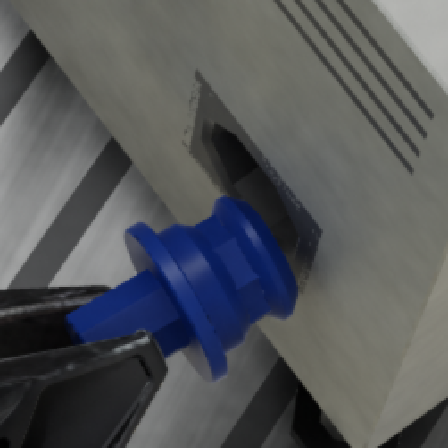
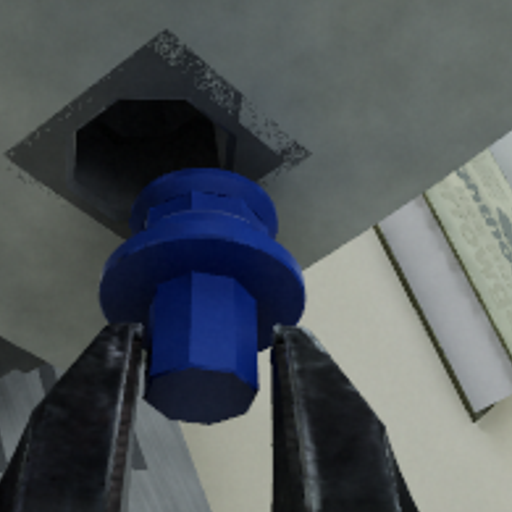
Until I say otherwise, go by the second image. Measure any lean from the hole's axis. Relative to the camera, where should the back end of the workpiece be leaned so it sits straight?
Away from the camera
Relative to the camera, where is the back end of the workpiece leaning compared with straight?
Toward the camera
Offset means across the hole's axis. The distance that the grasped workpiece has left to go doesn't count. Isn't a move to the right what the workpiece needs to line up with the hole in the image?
No
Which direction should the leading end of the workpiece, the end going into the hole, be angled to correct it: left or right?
left
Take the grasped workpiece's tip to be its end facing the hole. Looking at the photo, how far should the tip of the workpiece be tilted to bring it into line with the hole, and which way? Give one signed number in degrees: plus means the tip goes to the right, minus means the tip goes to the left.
-6°
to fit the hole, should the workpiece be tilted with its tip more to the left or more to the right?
left
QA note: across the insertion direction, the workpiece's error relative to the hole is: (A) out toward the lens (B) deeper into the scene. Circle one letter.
B
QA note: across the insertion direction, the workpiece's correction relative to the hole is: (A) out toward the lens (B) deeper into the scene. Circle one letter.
A
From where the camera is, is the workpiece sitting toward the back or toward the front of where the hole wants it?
back
